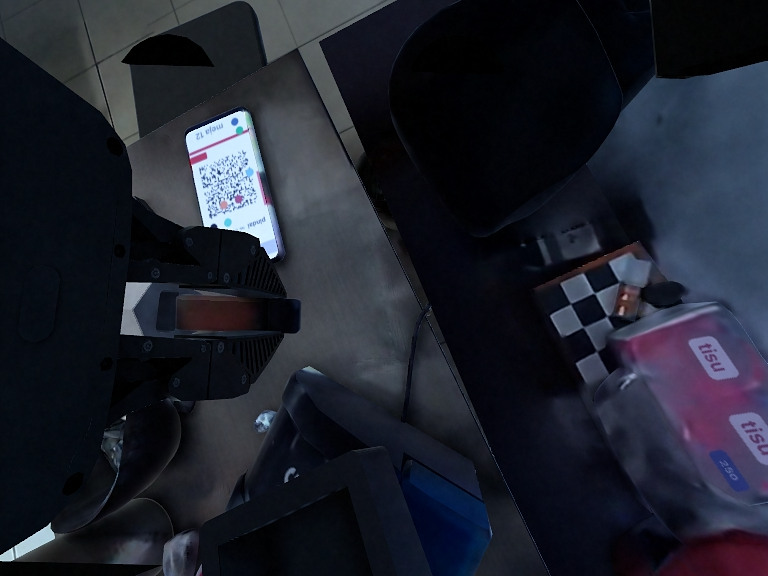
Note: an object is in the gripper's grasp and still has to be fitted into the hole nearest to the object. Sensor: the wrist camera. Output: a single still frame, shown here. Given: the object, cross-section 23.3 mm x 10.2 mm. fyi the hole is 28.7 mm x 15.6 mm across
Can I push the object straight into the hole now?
No. Tilt the object's back end 7° towards the camera, pivoting on its leading end. Twist it 7° clockwise, as seen from its back end. Then push it straight in.

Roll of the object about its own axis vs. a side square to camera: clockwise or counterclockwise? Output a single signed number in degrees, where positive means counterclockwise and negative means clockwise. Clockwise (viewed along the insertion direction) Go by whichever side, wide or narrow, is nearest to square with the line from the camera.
7

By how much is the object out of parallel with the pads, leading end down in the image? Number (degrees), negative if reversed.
0
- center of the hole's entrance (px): (168, 311)
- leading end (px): (178, 311)
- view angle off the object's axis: 54°
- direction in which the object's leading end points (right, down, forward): [-1.00, -0.03, 0.05]
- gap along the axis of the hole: 7.7 mm
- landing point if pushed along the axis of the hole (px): (168, 311)
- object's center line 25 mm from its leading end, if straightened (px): (212, 313)
